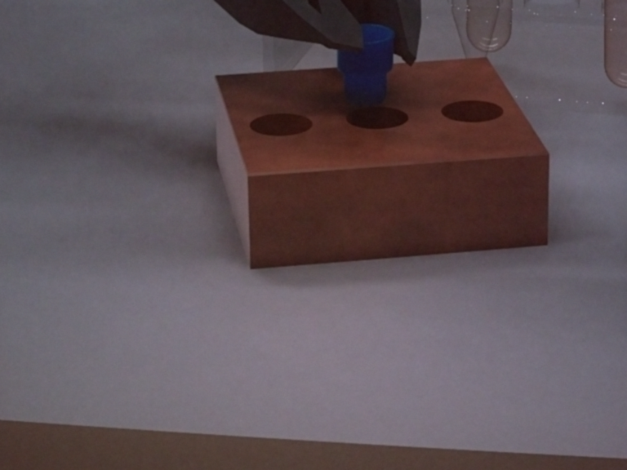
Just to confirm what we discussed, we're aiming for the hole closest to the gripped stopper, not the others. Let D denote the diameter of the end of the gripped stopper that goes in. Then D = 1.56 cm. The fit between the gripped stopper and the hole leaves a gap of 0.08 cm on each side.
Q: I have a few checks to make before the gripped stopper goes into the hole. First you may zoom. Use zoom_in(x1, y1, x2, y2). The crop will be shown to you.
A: zoom_in(270, 0, 430, 160)
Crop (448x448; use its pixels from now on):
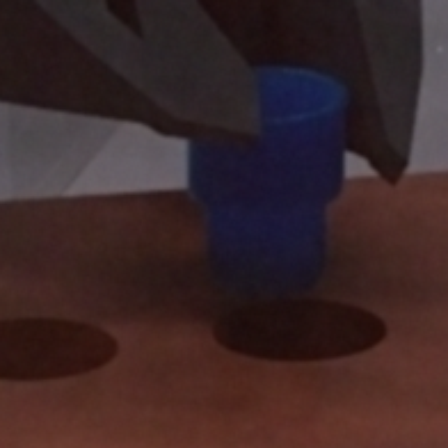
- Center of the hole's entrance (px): (299, 330)
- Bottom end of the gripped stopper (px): (266, 281)
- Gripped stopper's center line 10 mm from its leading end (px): (265, 186)
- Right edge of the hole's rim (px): (387, 329)
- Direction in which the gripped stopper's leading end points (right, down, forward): [0.02, 0.91, 0.41]
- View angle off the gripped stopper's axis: 69°
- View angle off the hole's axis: 69°
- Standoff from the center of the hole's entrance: 2.3 mm
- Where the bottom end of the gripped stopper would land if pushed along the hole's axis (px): (266, 302)
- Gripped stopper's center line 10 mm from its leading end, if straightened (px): (265, 185)

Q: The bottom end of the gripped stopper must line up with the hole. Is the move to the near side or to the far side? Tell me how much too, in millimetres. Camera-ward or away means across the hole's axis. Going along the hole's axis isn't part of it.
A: 7.7 mm to the near side

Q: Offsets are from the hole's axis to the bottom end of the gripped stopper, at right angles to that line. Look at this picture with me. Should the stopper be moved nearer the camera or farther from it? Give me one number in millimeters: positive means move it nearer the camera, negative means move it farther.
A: +7.7 mm

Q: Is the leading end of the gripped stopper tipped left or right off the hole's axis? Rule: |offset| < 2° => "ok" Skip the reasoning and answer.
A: ok

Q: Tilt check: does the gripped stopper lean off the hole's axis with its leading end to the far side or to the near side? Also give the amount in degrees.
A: 1° to the far side
